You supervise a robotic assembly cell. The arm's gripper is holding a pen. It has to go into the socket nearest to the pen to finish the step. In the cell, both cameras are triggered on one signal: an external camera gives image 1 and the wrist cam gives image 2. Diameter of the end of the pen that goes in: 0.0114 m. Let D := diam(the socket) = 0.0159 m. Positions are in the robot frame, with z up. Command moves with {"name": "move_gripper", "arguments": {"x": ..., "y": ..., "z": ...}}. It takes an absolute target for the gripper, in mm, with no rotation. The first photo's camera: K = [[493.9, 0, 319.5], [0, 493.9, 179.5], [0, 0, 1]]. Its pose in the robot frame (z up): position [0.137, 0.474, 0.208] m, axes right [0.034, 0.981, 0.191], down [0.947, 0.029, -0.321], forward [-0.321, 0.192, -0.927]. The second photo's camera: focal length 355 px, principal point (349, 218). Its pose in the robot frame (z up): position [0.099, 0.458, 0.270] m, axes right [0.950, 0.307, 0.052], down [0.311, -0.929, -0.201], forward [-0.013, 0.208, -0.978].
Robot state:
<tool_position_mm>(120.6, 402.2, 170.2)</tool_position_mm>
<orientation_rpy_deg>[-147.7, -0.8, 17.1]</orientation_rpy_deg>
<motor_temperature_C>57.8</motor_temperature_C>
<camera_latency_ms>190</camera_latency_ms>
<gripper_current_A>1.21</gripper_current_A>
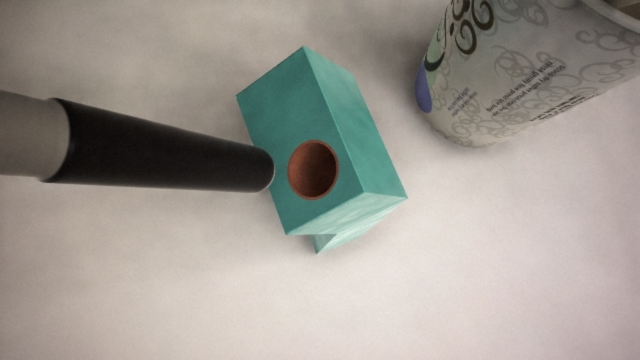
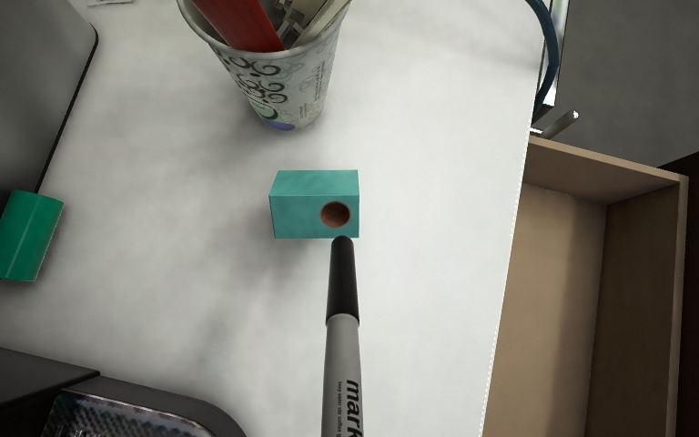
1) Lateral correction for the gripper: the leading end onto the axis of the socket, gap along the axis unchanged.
{"name": "move_gripper", "arguments": {"x": 117.0, "y": 399.8, "z": 168.9}}

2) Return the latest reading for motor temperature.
57.8 C

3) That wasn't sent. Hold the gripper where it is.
{"name": "move_gripper", "arguments": {"x": 120.6, "y": 402.2, "z": 170.2}}
